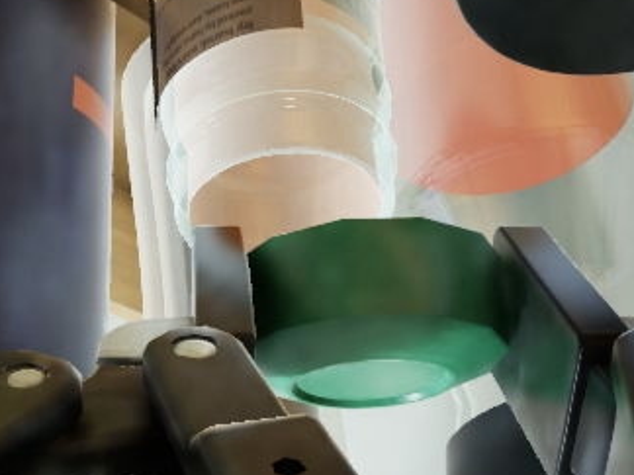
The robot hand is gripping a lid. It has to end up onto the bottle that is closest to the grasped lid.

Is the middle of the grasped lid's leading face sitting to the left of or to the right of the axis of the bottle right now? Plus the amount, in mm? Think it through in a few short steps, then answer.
Leading end at [361, 275], bottle at [284, 216]
Gap along the axis ≈ 12.5 mm
Pushed straight on, it lands at [353, 208]
Its miss has a component of 68.8 px to the right
Scale that way ≈ 6.38 px/mm
Offset = 68.8 / 6.38 = 10.8 mm
Final answer: Right, 10.8 mm
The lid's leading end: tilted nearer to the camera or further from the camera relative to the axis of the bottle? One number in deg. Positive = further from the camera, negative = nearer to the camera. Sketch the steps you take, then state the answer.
If it were straight, the lid would be seen about 58° from end-on
It's seen about 67° from end-on
Its rear end leans 67 - 58 = 9° further from the camera, so its leading end points nearer to the camera
Final answer: -9
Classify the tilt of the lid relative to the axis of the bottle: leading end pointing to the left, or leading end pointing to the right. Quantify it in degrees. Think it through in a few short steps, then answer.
Leading end at [361, 275]
10 mm back along its center line: [366, 337]
If it were straight, that would be at [368, 332]
The difference has a component of 2.0 px to the left
At about 6.87 px/mm, that's 2.0 / 6.87 = 0.3 mm
Its rear end leans asin(0.3 / 10) = 2° that way, so its leading end points to the right
Final answer: Right, 2 degrees
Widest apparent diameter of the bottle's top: 221 px
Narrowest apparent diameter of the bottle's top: 128 px
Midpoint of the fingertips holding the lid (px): [360, 283]
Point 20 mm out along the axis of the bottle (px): [293, 325]
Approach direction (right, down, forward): [-0.02, -0.86, 0.51]
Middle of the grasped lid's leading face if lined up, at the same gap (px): [290, 282]
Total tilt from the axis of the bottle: 10 degrees
